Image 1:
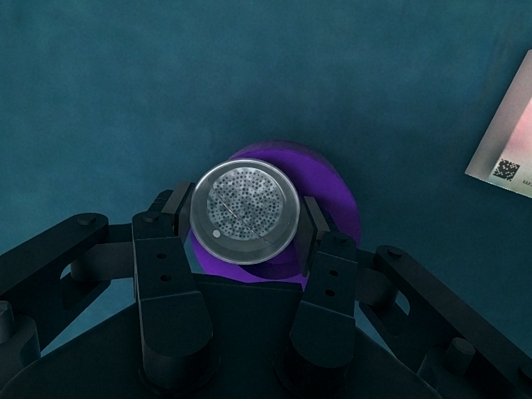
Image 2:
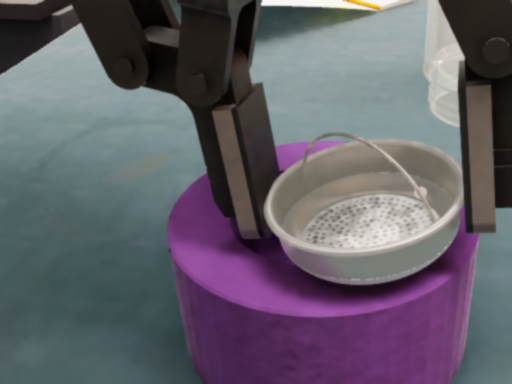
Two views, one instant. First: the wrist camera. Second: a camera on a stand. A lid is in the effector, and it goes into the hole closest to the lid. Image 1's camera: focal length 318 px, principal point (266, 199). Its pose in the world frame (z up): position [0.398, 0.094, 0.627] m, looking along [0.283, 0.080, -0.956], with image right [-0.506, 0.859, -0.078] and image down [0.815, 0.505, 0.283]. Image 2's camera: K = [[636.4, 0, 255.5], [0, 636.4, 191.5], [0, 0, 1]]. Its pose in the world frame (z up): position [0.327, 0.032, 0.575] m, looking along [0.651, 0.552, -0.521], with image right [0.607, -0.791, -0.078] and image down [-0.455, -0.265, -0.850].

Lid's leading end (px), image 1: (245, 205)
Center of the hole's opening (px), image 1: (273, 234)
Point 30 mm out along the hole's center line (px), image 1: (269, 261)
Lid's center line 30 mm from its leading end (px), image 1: (245, 224)
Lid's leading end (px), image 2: (369, 235)
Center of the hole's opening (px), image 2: (318, 209)
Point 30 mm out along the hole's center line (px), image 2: (315, 117)
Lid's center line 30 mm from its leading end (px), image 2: (353, 138)
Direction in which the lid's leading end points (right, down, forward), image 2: [0.23, 0.83, 0.52]
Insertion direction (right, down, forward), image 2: [0.08, 0.85, 0.52]
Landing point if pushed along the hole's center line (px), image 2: (369, 244)
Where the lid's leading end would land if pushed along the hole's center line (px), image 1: (245, 203)
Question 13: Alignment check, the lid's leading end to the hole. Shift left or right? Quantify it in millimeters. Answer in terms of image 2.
Left, 14.1 mm
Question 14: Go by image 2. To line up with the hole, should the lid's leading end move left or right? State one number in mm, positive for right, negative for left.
-14.1
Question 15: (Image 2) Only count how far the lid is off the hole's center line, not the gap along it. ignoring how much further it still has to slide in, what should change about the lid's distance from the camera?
make it farther
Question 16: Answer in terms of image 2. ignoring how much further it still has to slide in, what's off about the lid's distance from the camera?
it's too close
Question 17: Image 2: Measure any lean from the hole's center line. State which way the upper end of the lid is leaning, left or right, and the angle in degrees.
Left, 8.5 degrees
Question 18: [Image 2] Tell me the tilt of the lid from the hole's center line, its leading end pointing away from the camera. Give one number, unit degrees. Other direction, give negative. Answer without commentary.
1.5
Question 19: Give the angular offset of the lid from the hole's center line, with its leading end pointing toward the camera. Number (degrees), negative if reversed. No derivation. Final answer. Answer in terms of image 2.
-1.5
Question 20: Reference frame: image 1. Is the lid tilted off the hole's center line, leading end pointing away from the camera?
Yes
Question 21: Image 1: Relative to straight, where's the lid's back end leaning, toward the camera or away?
It's leaning toward the camera.
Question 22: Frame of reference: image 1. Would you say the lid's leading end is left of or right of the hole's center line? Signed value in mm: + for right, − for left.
-18.2
